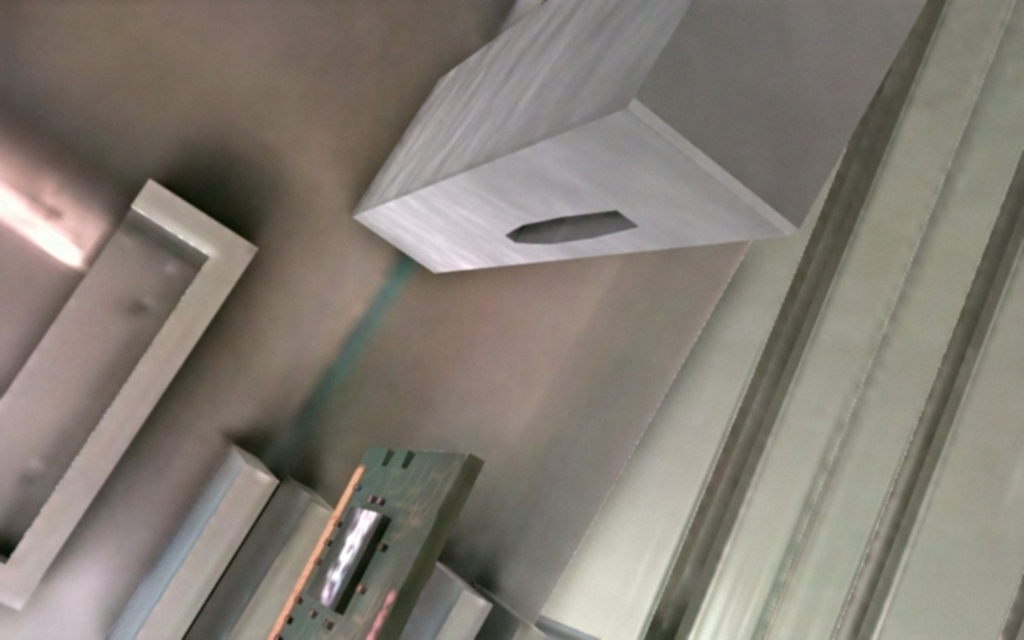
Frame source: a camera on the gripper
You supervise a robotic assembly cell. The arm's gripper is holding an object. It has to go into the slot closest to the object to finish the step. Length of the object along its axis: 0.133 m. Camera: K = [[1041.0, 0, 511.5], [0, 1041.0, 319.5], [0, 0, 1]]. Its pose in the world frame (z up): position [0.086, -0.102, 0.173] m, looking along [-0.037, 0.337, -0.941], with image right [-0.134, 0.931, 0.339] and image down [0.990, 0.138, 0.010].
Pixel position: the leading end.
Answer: (418, 452)
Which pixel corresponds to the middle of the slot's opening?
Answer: (561, 230)
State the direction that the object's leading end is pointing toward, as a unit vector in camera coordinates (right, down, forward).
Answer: [0.43, -0.86, 0.28]
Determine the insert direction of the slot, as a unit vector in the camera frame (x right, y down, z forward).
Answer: [0.51, -0.84, 0.17]
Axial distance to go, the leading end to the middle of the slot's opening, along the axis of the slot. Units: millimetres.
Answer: 27.6 mm
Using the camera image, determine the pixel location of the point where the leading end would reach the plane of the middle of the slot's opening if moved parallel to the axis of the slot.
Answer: (561, 217)
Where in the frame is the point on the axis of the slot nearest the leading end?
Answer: (423, 456)
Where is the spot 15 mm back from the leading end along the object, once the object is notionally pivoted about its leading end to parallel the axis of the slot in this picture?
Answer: (334, 590)
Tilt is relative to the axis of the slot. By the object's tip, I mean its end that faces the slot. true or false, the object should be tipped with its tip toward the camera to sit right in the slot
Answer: true
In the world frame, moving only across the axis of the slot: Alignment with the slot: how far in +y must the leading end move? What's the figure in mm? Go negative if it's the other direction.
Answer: 1.7
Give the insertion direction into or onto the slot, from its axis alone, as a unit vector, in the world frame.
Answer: [-0.91, 0.42, 0.00]
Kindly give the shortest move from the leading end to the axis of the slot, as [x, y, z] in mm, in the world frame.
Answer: [0.8, 1.7, -3.8]
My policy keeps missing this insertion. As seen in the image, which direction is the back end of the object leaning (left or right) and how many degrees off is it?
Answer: Right, 4 degrees
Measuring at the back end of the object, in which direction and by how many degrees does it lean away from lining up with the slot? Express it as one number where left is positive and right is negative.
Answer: -4°
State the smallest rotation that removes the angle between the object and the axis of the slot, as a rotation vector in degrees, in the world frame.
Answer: [3, 7, -2]
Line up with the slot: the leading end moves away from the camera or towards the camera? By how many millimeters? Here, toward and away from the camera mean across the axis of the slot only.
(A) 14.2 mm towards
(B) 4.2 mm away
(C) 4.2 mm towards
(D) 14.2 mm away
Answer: B
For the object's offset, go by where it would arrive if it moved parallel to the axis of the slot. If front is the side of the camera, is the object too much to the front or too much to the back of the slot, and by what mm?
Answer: Too much to the front, 4.2 mm.
